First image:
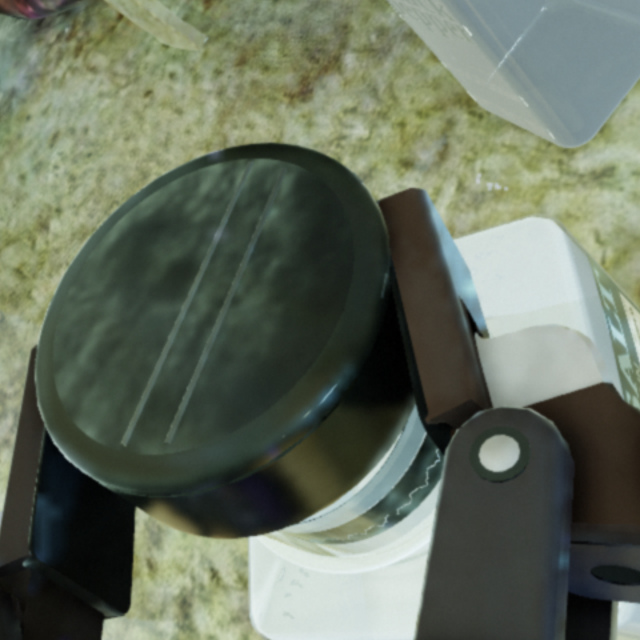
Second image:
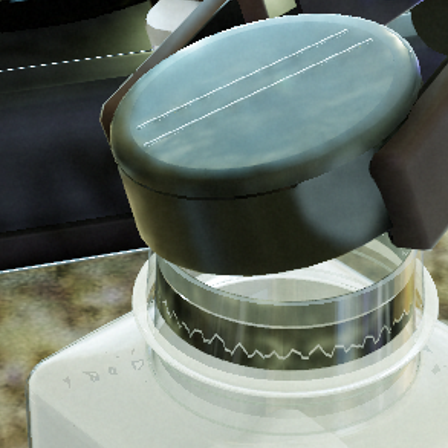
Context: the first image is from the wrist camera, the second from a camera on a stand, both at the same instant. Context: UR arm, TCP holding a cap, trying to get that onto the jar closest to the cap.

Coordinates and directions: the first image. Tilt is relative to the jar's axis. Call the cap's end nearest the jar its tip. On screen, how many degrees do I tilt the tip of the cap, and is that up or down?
13.7°, up
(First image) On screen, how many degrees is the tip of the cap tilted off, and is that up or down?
13.7°, down
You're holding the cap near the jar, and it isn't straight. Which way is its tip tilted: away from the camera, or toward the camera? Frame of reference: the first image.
away
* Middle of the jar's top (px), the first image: (289, 375)
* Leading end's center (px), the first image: (257, 359)
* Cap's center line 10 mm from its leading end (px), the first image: (226, 326)
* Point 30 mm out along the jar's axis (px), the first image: (159, 314)
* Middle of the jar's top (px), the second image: (286, 225)
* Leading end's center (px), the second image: (286, 184)
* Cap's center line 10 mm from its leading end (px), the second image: (273, 137)
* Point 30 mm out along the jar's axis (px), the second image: (289, 80)
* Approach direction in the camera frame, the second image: [0.02, 0.83, 0.56]
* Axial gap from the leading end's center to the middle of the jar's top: 8.5 mm
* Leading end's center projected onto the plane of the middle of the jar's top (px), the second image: (285, 224)
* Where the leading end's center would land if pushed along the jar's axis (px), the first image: (290, 374)
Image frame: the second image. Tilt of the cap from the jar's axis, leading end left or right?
Right
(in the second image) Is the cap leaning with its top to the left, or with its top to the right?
Top to the left
